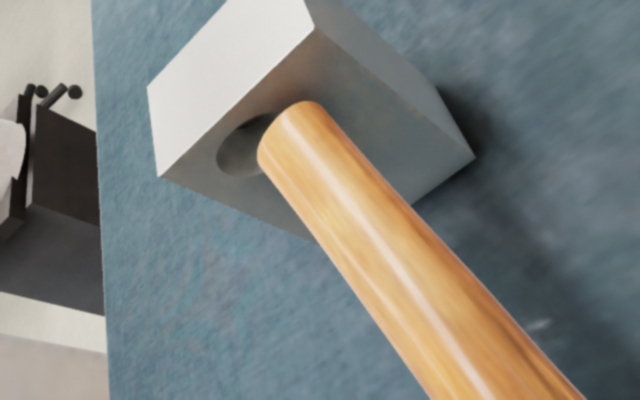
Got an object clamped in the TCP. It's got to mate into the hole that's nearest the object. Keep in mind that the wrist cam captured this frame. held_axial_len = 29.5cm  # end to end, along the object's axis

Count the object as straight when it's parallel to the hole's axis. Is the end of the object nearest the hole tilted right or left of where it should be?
left

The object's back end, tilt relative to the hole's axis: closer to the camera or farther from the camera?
Closer

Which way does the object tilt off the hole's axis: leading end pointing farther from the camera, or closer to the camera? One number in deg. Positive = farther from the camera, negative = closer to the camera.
6

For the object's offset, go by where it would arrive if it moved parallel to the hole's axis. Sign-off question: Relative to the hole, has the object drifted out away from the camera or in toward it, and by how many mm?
In toward the camera, 11.7 mm

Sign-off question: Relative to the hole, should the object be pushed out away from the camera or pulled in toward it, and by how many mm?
Out away from the camera, 11.7 mm
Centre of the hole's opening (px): (258, 146)
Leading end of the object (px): (289, 134)
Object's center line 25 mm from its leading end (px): (325, 177)
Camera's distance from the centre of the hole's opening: 21.3 cm
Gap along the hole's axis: 0.0100 m
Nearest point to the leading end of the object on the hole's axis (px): (264, 166)
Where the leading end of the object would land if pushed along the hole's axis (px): (282, 114)
